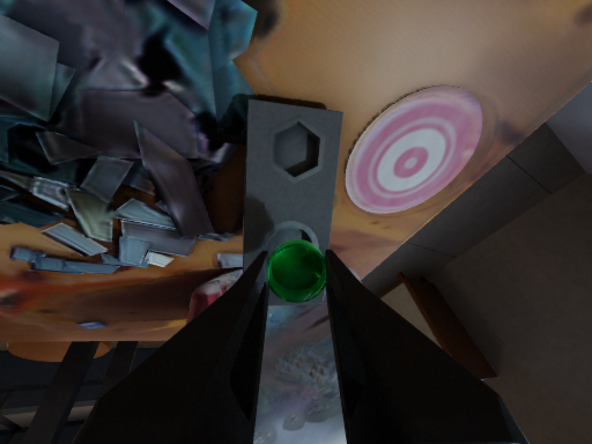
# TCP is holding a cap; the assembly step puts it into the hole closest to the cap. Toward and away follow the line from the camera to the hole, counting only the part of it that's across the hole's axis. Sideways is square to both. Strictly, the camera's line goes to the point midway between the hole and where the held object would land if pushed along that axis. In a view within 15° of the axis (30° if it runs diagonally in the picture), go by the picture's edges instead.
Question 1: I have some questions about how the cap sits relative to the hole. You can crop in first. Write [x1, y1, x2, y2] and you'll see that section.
[220, 210, 340, 330]
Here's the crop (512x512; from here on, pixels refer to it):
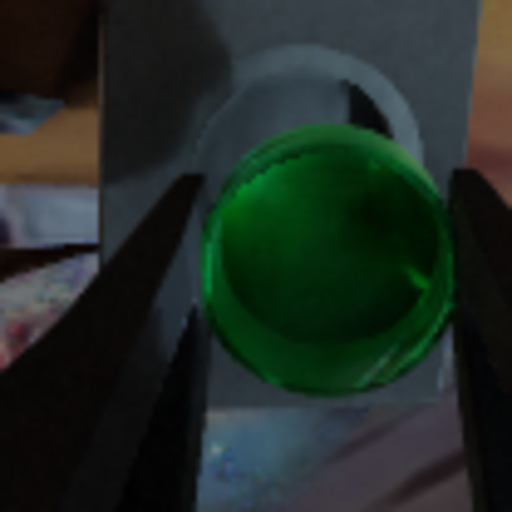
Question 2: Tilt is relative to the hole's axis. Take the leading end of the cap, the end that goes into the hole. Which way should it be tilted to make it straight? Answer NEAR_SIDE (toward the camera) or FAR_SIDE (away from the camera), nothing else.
NEAR_SIDE
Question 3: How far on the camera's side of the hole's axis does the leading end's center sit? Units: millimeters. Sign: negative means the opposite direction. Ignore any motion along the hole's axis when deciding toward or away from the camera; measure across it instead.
-0.3
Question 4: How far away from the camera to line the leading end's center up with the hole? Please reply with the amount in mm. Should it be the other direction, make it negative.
-0.3
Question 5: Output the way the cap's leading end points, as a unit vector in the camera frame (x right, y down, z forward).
[0.00, -0.16, 0.99]
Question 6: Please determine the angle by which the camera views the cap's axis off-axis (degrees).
21
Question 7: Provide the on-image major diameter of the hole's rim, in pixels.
211
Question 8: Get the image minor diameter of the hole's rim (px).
197
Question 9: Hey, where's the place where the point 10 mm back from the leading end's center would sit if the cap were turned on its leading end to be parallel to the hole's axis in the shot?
(345, 274)
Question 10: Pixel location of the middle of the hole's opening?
(297, 173)
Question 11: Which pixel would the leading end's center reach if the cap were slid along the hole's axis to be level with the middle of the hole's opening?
(299, 174)
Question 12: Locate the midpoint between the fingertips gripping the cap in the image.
(329, 208)
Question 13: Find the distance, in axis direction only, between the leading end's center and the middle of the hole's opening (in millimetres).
23.1
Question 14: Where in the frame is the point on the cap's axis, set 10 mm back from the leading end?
(329, 270)
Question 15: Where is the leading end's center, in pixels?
(328, 238)
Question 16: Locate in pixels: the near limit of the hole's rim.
(254, 80)
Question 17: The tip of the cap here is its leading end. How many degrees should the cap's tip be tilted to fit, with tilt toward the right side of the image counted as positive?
-8°
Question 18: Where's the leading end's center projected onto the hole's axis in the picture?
(326, 237)
